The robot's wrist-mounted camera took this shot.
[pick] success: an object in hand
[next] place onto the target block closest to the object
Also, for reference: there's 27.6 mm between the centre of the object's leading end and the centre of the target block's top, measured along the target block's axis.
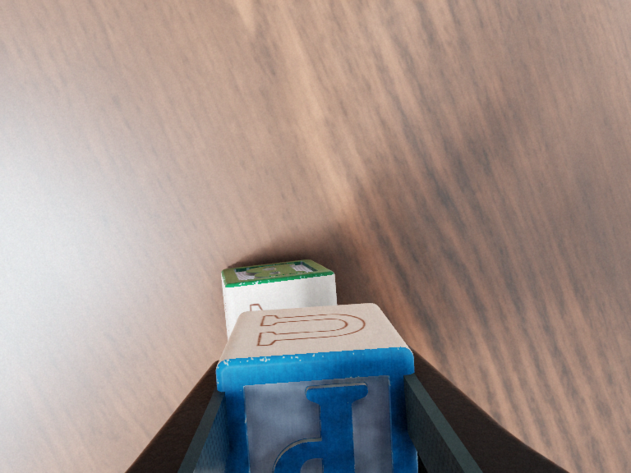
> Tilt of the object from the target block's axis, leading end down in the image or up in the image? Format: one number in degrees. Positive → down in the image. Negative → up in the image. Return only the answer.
-1.2
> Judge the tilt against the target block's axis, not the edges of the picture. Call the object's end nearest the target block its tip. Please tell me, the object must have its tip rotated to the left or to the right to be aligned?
To the left.
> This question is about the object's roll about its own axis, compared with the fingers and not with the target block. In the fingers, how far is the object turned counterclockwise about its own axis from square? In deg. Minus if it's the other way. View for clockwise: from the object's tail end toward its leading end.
-1.2
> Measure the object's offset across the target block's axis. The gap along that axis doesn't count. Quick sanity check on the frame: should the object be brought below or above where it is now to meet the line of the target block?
Above
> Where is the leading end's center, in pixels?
(312, 374)
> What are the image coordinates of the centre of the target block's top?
(286, 332)
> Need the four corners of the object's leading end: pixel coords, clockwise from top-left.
(237, 310), (379, 301), (385, 435), (247, 446)
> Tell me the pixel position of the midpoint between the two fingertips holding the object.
(313, 376)
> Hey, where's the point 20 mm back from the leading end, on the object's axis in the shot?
(317, 418)
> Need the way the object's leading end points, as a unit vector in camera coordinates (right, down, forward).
[-0.05, -0.10, 0.99]
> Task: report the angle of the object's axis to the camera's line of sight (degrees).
21.8
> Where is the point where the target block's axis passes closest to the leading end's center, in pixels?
(309, 366)
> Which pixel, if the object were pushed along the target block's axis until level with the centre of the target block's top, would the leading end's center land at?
(289, 338)
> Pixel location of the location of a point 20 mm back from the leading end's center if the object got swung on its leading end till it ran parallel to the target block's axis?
(338, 414)
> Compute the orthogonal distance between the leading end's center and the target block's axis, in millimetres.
1.9
